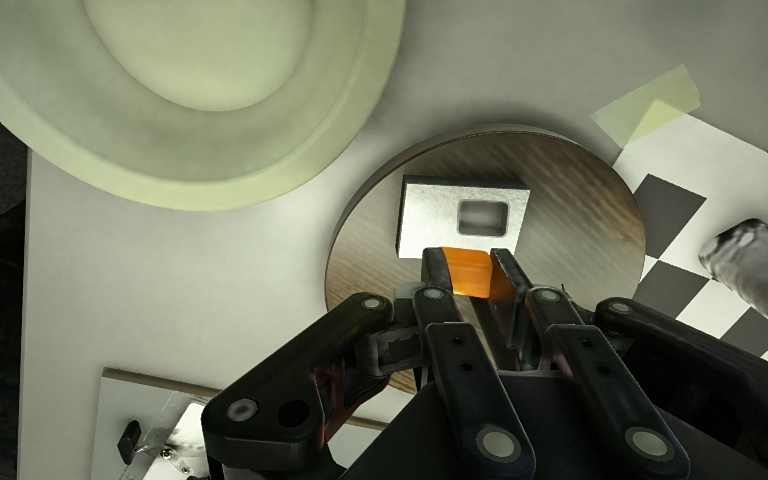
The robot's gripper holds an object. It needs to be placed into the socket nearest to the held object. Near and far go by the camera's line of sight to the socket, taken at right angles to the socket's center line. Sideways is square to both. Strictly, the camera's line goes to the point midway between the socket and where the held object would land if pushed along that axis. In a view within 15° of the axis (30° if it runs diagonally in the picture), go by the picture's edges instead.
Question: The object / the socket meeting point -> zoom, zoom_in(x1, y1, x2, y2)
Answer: zoom_in(350, 110, 580, 340)
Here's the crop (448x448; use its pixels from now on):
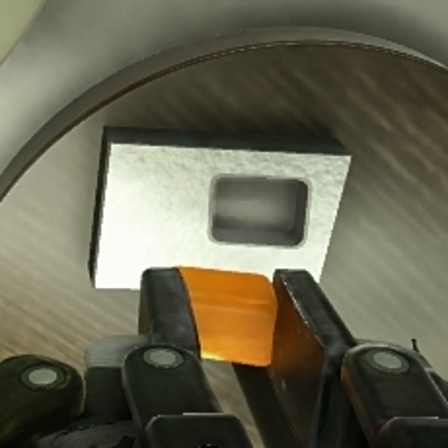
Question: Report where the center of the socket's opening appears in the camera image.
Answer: x=259, y=212
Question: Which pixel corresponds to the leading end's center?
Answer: x=217, y=298
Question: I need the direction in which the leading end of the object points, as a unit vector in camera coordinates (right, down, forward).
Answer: [0.09, -0.52, 0.85]
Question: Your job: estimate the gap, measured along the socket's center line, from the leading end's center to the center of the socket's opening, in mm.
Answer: 27.6
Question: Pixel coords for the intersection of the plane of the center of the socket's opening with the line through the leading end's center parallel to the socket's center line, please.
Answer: x=191, y=236
